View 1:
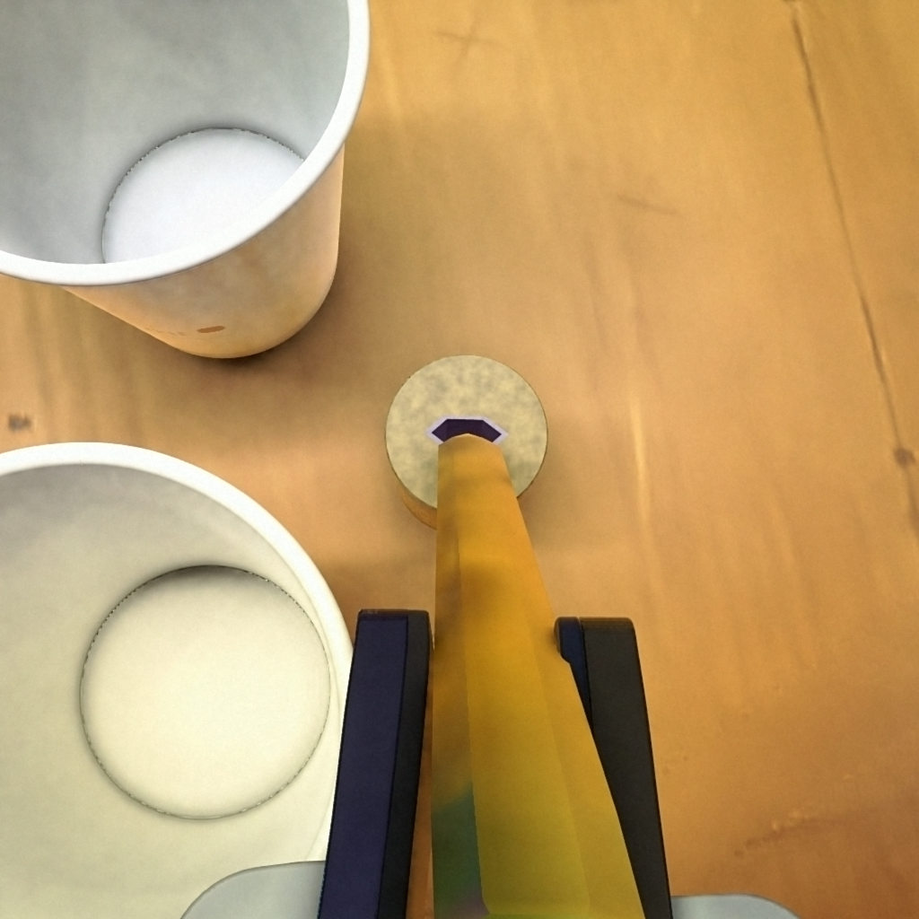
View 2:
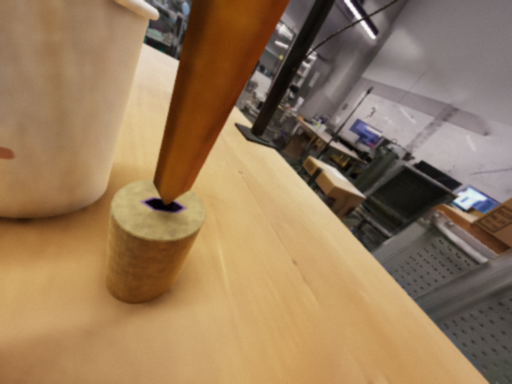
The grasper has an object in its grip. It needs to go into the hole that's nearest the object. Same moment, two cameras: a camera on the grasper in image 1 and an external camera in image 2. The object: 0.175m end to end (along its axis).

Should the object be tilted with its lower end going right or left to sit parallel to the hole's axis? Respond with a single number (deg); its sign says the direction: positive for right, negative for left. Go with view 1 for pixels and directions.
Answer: 0
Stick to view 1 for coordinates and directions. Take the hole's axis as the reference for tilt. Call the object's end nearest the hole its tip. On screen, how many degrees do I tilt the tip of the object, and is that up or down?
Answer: 19°, down
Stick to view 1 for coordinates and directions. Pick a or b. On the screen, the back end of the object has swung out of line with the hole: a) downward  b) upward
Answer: a
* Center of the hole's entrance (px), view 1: (466, 433)
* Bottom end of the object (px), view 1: (467, 434)
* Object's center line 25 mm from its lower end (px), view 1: (470, 454)
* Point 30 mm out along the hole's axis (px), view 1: (471, 406)
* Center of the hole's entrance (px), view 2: (164, 205)
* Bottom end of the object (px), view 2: (165, 204)
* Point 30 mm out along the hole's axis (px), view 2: (183, 142)
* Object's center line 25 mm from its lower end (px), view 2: (178, 170)
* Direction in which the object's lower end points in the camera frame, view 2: [-0.52, 0.49, 0.70]
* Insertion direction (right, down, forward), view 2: [-0.46, 0.73, 0.50]
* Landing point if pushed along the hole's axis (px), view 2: (165, 205)
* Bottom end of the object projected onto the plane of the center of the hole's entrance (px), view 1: (467, 434)
